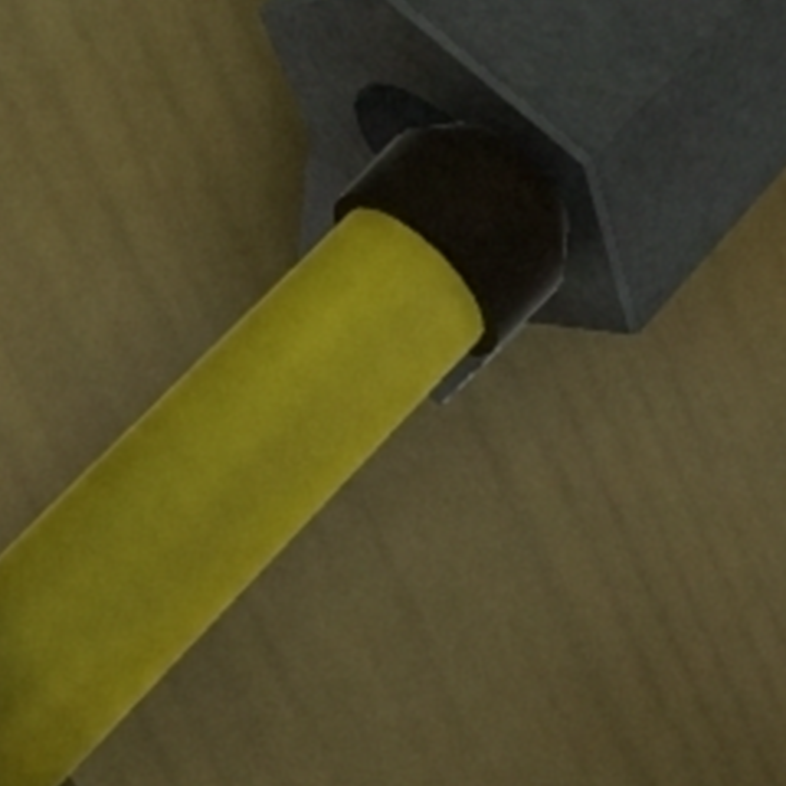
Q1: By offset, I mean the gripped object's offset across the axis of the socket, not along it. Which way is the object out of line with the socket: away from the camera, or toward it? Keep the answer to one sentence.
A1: It is out of line toward the camera.
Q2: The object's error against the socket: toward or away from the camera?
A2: Toward
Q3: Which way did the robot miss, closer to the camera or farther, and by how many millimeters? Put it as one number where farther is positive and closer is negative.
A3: -9.1 mm
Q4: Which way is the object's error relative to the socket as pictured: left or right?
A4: Right
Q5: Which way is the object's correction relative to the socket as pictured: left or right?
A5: Left
